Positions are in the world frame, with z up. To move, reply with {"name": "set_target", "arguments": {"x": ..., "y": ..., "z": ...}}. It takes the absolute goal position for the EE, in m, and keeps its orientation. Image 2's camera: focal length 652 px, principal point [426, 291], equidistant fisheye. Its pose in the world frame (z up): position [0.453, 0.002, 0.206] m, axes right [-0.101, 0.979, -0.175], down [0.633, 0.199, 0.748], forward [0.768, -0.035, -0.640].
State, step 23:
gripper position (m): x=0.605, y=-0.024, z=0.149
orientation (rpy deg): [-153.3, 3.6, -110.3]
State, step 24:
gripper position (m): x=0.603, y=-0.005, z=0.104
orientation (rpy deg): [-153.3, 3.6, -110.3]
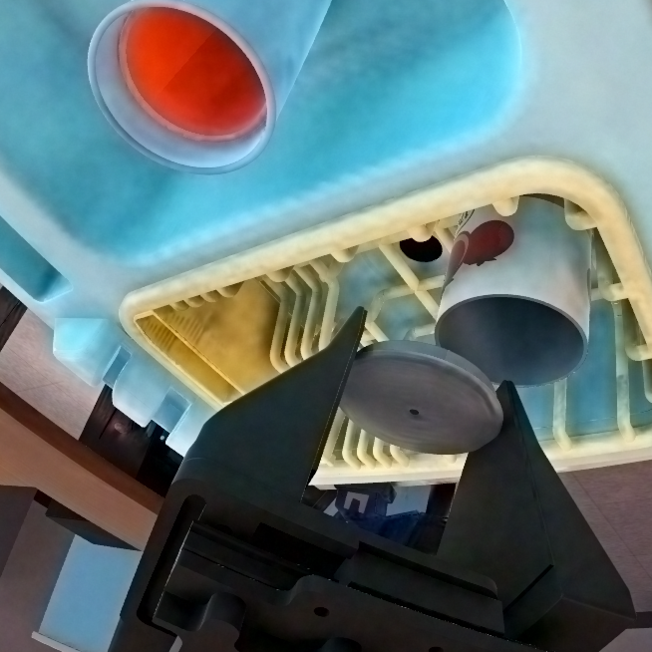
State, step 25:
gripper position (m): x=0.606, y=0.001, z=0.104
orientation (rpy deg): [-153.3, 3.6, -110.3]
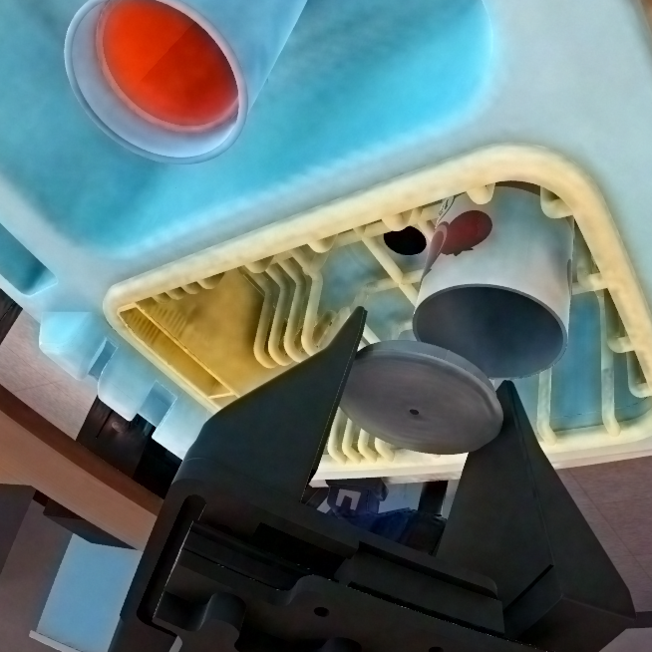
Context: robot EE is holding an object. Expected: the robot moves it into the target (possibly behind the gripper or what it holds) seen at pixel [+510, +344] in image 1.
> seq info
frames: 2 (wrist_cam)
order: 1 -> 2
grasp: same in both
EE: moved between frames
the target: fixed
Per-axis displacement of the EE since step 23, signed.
x=0.001, y=0.025, z=-0.045
